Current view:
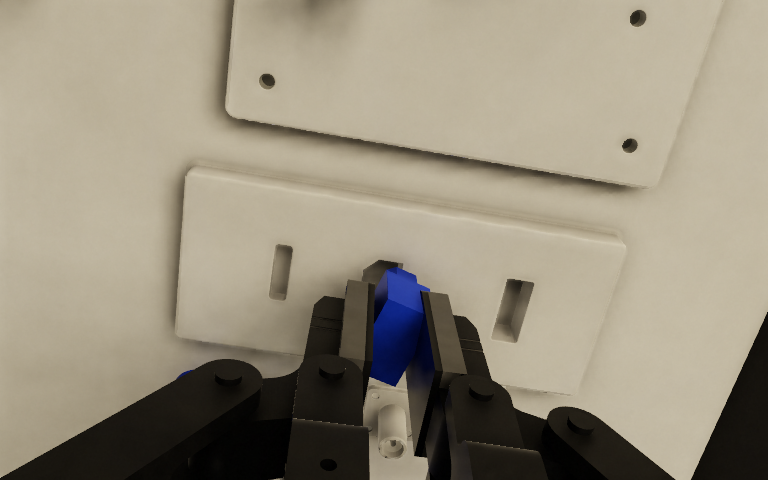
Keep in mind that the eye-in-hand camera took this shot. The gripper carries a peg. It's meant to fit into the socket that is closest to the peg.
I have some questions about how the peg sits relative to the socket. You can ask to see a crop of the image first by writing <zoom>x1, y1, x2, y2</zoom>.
<zoom>320, 240, 470, 390</zoom>
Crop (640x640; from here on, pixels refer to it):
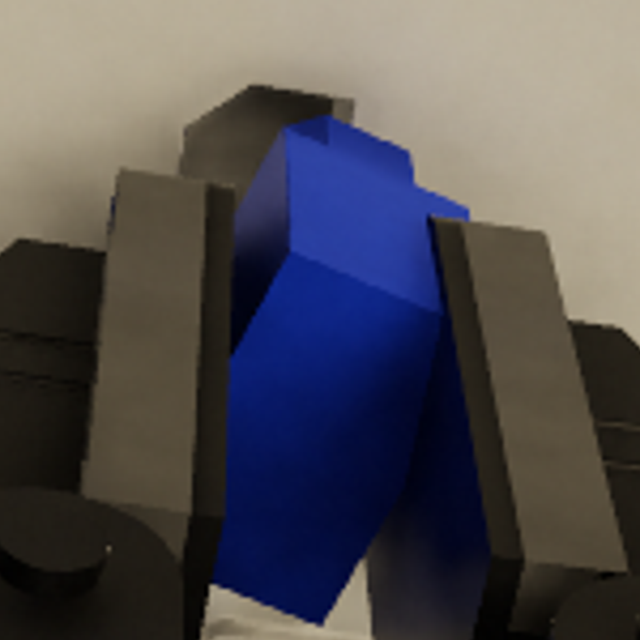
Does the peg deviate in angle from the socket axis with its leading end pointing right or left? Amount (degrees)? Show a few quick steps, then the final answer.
Leading end at (295, 233)
20 mm back along its center line: (303, 394)
If it were straight, that would be at (299, 398)
The difference has a component of 4.0 px right
At about 17.49 px/mm, that's 4.0 / 17.49 = 0.2 mm
Its rear end leans asin(0.2 / 20) = 1° that way, so its leading end points left
Final answer: Left, 1°
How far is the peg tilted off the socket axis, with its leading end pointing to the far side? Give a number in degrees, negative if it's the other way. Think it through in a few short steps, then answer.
Leading end at (295, 233)
20 mm back along its center line: (303, 394)
If it were straight, that would be at (299, 398)
The difference has a component of 3.9 px to the near side
At about 15.09 px/mm, that's 3.9 / 15.09 = 0.3 mm
Its rear end leans asin(0.3 / 20) = 1° that way, so its leading end points to the far side
Final answer: 1
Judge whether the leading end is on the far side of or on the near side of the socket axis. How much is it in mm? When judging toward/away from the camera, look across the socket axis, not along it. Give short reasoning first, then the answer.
Leading end at (295, 233), socket at (249, 219)
Gap along the axis ≈ 1.0 mm
Pushed straight in, it lands at (295, 225)
Its miss has a component of 6.7 px to the far side
Scale that way ≈ 13.91 px/mm
Offset = 6.7 / 13.91 = 0.5 mm
Final answer: Far side, 0.5 mm
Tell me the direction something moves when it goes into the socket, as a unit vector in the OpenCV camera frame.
[-0.01, -0.40, 0.92]
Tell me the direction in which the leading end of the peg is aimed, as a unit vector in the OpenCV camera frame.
[-0.02, -0.39, 0.92]
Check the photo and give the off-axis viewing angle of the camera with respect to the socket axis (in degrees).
28°
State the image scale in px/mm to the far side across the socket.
13.9
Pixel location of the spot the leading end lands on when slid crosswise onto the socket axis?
(249, 227)
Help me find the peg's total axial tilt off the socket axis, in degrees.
1°
